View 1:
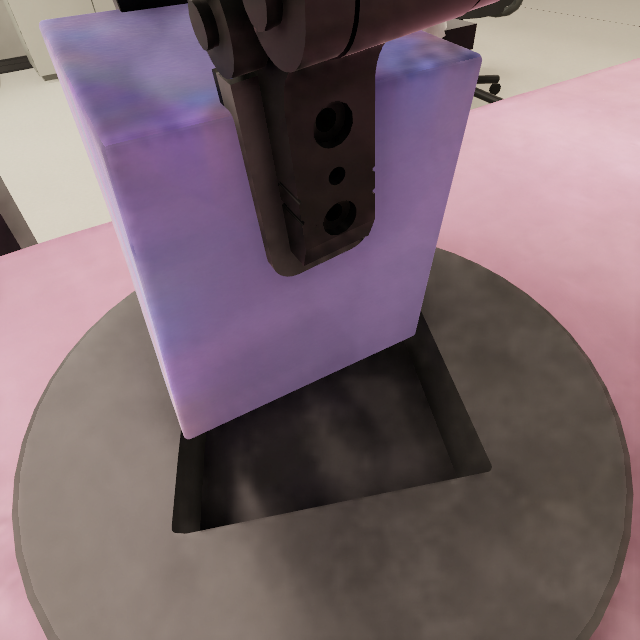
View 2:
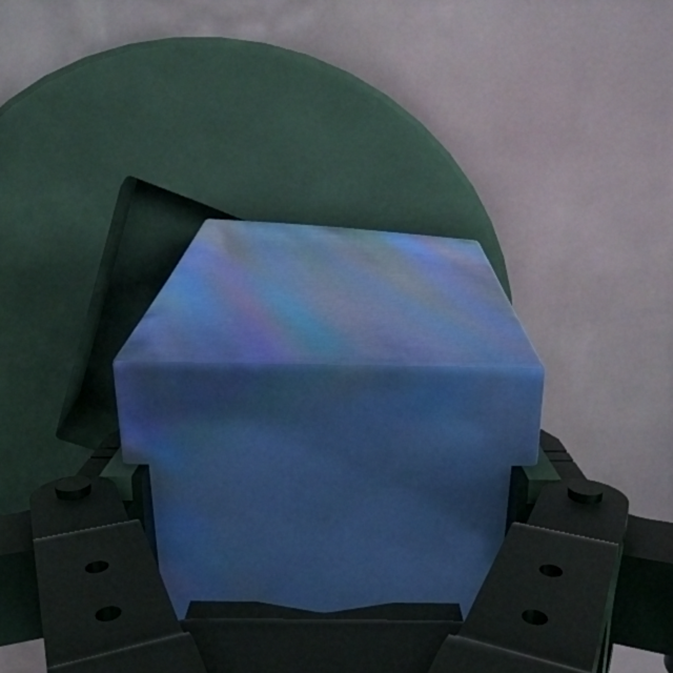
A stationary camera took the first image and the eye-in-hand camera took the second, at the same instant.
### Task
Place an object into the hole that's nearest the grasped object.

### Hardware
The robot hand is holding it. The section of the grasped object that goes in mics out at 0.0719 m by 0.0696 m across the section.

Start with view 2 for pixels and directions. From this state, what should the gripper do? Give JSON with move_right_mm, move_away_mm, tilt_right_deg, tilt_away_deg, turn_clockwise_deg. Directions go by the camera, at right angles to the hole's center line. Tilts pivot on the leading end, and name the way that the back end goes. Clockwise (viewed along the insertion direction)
{"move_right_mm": -31.5, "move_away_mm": 1.9, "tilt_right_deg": 4, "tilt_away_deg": -1, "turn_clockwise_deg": 19}
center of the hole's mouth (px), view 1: (317, 382)
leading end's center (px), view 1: (265, 307)
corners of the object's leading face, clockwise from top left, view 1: (128, 278), (316, 221), (421, 340), (186, 443)
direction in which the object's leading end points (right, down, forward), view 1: [0.00, 0.68, 0.73]
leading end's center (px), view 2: (338, 361)
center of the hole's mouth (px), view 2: (218, 358)
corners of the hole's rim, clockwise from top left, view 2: (125, 174), (400, 278), (295, 512), (45, 435)
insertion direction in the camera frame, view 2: [-0.06, -0.35, 0.93]
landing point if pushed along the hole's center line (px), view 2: (337, 354)
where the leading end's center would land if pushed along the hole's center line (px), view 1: (267, 318)
